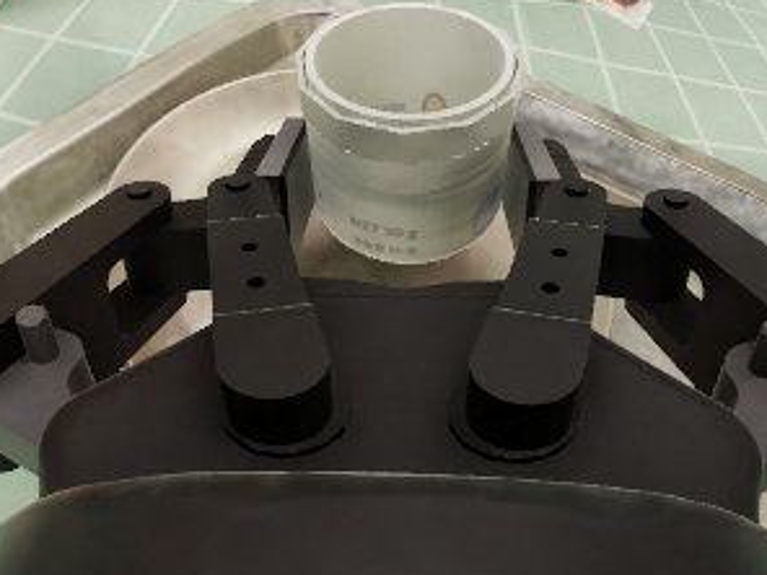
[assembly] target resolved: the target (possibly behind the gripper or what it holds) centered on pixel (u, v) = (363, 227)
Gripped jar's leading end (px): (408, 199)
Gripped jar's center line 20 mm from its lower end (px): (408, 142)
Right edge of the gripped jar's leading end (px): (494, 208)
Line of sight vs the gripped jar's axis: 43°
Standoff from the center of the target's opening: 5.5 mm
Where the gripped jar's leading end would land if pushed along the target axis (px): (404, 213)
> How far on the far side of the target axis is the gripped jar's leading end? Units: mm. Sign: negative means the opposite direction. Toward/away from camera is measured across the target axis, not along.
8.4
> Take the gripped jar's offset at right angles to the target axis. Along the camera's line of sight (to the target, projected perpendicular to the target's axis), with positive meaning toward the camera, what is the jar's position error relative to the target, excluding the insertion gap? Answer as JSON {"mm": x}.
{"mm": -8.4}
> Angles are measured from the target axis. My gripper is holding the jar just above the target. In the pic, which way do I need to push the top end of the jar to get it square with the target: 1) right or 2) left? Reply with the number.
1
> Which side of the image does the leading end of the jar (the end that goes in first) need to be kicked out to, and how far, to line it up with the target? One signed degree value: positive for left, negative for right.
10°
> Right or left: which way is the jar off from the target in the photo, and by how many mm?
Right, 9.6 mm
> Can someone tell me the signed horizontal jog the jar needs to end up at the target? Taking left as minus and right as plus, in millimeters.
-9.6 mm
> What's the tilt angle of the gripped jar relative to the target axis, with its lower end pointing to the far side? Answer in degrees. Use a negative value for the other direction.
0
